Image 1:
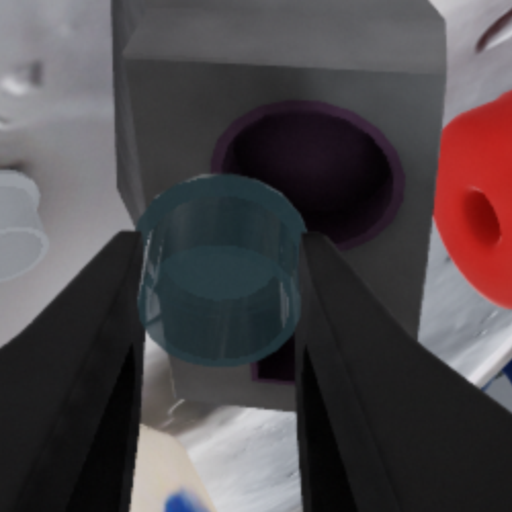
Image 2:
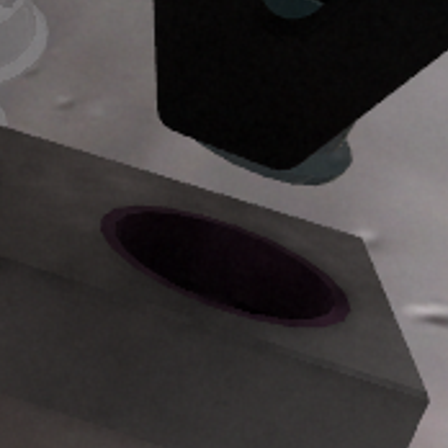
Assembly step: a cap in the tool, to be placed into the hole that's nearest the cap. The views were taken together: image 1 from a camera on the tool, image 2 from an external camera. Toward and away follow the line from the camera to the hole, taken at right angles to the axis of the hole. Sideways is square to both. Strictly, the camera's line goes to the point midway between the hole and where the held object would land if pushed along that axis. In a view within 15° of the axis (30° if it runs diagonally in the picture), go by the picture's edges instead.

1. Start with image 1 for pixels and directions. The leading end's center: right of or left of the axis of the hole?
Left

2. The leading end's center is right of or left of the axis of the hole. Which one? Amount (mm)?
9.1 mm left

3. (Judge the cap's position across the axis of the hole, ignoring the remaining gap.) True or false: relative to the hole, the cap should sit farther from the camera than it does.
False

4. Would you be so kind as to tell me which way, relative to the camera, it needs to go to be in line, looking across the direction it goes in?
Toward the camera

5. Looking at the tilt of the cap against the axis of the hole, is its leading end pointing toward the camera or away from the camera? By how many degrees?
9 degrees away

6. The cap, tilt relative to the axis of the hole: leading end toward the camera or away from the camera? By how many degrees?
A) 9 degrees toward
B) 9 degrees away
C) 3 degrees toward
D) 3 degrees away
B
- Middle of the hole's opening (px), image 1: (306, 182)
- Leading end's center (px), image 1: (221, 244)
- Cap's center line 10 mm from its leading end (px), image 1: (219, 293)
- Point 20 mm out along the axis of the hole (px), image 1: (285, 284)
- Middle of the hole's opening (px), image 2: (223, 262)
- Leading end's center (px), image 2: (248, 124)
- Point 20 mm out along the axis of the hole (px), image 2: (289, 88)
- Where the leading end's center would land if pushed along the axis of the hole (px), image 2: (210, 228)
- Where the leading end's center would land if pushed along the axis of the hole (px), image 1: (239, 183)

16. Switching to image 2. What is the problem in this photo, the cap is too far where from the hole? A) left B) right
A

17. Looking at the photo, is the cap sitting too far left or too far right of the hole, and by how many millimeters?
Too far left, 2.6 mm
